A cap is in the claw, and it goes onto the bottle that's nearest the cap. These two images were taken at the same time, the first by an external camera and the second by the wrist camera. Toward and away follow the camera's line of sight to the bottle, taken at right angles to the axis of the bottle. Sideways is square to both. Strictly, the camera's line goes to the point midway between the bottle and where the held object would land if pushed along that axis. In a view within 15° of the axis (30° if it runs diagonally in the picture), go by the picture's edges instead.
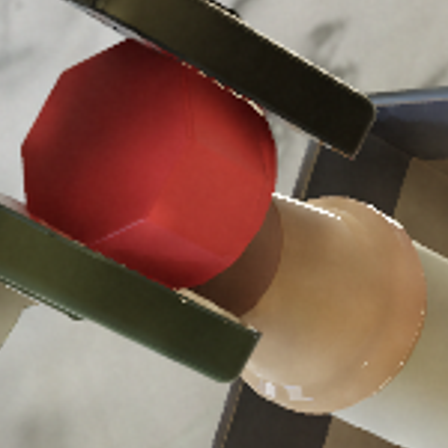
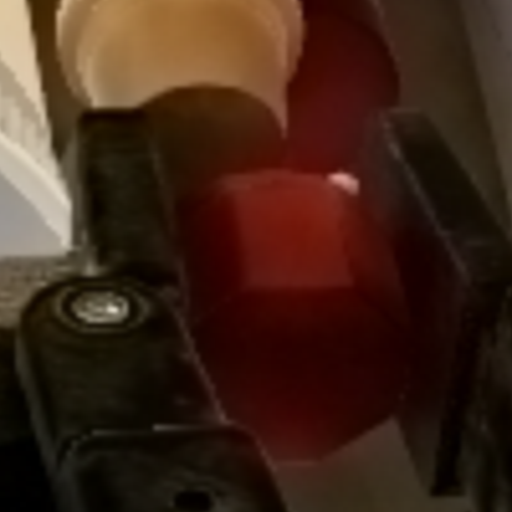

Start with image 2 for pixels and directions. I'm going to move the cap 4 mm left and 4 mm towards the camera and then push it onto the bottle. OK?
Yes. It's already straight, so go ahead.
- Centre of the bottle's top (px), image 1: (220, 254)
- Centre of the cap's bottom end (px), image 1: (191, 189)
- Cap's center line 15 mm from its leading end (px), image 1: (102, 142)
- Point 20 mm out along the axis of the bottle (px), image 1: (108, 199)
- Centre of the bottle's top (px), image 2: (198, 154)
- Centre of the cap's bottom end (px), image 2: (261, 266)
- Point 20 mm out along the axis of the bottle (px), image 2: (218, 300)
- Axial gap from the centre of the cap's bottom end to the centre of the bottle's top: 13 mm
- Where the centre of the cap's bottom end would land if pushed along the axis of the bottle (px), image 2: (246, 178)
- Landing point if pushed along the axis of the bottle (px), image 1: (259, 224)
